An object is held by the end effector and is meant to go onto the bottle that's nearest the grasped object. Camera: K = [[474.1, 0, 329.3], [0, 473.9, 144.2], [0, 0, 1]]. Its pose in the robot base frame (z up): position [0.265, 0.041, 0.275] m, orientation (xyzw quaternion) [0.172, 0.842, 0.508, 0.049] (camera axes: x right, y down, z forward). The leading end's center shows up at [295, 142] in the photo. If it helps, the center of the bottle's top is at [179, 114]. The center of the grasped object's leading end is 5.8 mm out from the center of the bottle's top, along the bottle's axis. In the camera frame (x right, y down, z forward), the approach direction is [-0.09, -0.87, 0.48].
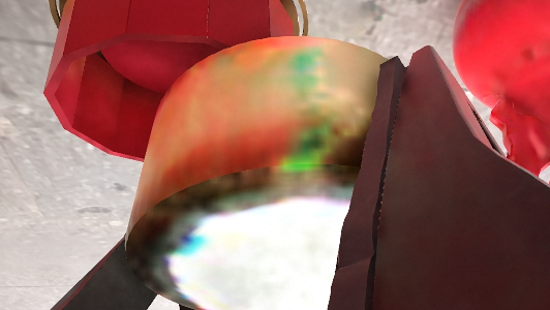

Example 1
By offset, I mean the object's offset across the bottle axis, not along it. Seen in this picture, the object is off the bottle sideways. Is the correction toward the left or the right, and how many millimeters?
Toward the left, 19.3 mm

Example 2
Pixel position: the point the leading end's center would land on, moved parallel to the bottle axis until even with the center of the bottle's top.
[293, 113]

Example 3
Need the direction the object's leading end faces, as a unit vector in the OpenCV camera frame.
[-0.09, -0.77, 0.63]

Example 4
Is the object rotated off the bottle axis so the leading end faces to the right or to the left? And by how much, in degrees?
Right, 2°

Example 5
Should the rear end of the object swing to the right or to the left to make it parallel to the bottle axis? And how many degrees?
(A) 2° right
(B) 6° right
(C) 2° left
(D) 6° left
A

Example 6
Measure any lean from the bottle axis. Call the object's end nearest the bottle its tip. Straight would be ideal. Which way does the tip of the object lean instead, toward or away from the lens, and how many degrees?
Away from the lens, 10°

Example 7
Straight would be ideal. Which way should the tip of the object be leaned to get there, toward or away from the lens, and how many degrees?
Toward the lens, 10°

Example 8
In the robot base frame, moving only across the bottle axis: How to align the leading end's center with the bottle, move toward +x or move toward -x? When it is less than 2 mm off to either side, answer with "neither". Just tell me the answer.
+x

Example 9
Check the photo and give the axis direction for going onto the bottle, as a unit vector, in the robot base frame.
[0.00, 0.00, -1.00]

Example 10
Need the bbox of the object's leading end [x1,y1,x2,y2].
[154, 32, 429, 212]

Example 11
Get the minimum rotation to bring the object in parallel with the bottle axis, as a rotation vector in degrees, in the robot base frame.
[-10, 3, 0]

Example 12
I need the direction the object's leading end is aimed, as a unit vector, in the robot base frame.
[0.06, 0.17, -0.98]

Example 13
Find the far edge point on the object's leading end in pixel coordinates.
[284, 212]
